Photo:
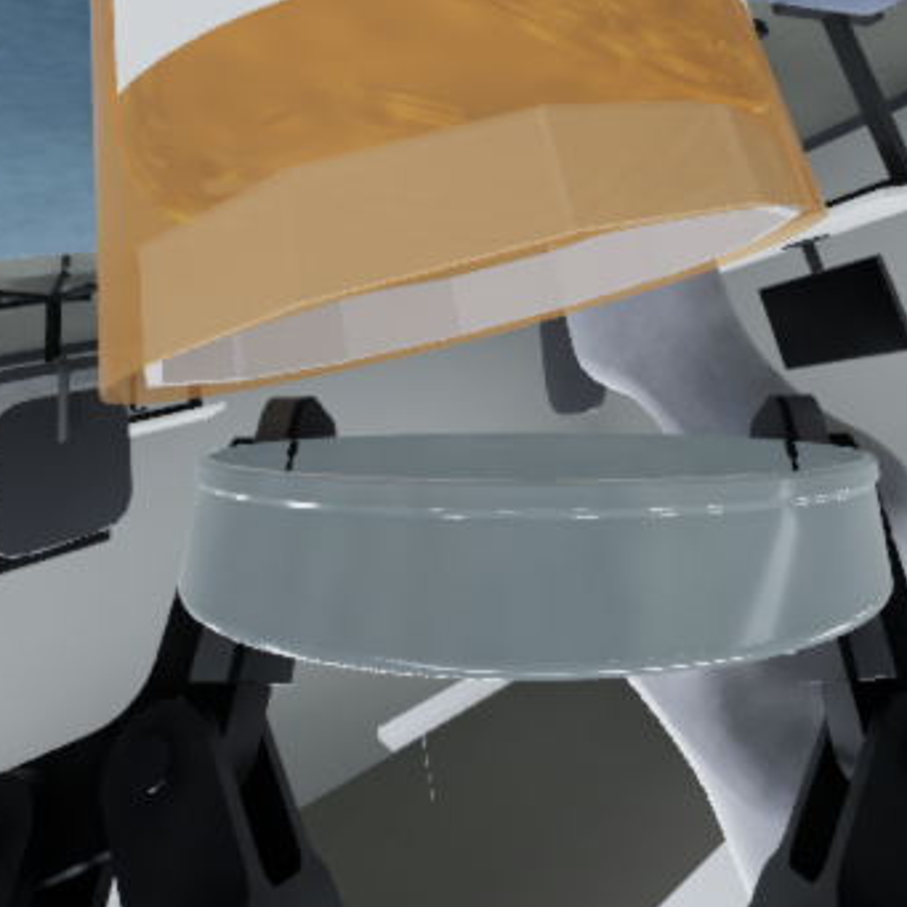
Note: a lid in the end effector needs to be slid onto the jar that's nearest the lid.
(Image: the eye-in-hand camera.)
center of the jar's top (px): (495, 305)
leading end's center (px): (540, 446)
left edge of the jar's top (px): (179, 385)
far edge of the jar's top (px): (502, 324)
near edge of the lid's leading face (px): (558, 481)
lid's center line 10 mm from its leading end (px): (539, 529)
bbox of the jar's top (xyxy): [141, 206, 795, 385]
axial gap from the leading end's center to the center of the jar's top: 19 mm
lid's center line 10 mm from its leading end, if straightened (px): (558, 526)
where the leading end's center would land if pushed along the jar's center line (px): (510, 311)
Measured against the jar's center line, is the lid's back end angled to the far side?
no
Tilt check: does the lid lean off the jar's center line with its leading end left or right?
right
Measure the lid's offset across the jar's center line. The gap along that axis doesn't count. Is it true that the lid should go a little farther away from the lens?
No
